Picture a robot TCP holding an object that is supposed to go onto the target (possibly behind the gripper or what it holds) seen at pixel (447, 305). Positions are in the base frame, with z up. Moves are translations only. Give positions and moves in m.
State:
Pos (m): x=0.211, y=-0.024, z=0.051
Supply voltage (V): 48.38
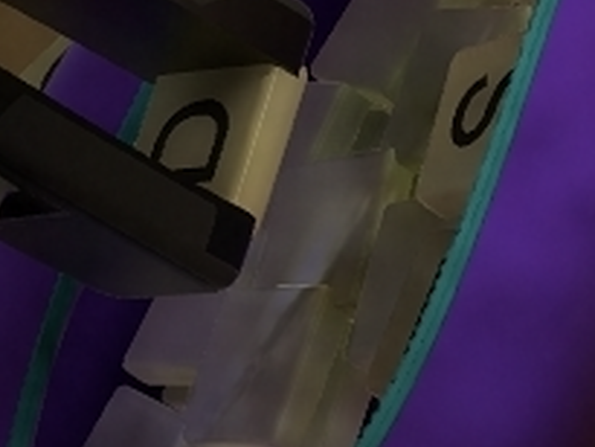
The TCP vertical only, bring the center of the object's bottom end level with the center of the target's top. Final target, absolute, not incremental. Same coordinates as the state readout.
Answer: x=0.211, y=-0.024, z=0.021
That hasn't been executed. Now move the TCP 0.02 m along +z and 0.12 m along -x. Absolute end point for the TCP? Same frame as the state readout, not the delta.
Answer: x=0.091, y=-0.024, z=0.071
